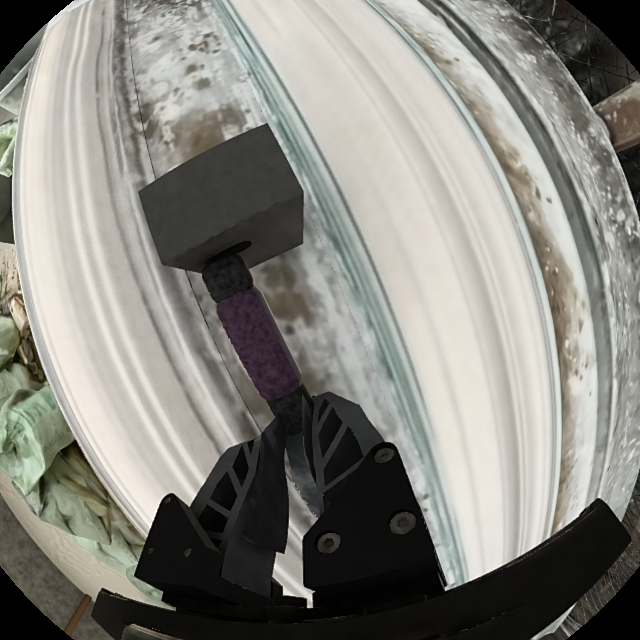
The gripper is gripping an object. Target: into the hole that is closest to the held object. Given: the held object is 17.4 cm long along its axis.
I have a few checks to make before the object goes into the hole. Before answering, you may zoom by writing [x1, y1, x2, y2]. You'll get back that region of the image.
[120, 150, 360, 390]
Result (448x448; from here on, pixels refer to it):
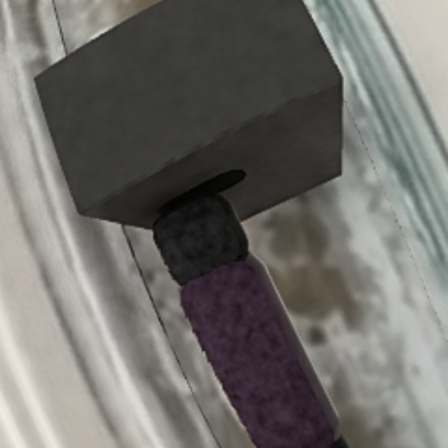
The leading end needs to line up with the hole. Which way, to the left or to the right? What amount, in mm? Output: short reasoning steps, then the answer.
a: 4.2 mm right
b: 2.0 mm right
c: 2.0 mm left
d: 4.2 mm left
Leading end at (184, 203), hole at (201, 193)
Gap along the axis ≈ 0.9 mm
Pushed straight in, it lands at (183, 199)
Its miss has a component of 19.8 px to the left
Scale that way ≈ 4.67 px/mm
Offset = 19.8 / 4.67 = 4.2 mm
Final answer: a
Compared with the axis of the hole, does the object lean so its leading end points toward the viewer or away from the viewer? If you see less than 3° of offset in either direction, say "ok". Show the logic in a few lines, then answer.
Leading end at (184, 203)
50 mm back along its center line: (284, 409)
If it were straight, that would be at (286, 416)
The difference has a component of 5.4 px away from the viewer
At about 0.89 px/mm, that's 5.4 / 0.89 = 6.1 mm
Its tail end leans asin(6.1 / 50) = 7° that way, so its leading end points toward the viewer
Final answer: Toward
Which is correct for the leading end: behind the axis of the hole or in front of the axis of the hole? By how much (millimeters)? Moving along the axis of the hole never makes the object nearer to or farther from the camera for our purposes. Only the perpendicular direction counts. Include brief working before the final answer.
Leading end at (184, 203), hole at (201, 193)
Gap along the axis ≈ 0.9 mm
Pushed straight in, it lands at (183, 199)
Its miss has a component of 2.1 px toward the viewer
Scale that way ≈ 1.17 px/mm
Offset = 2.1 / 1.17 = 1.8 mm
Final answer: 1.8 mm in front
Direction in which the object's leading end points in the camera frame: [-0.40, -0.89, -0.22]
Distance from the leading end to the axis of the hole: 4.6 mm
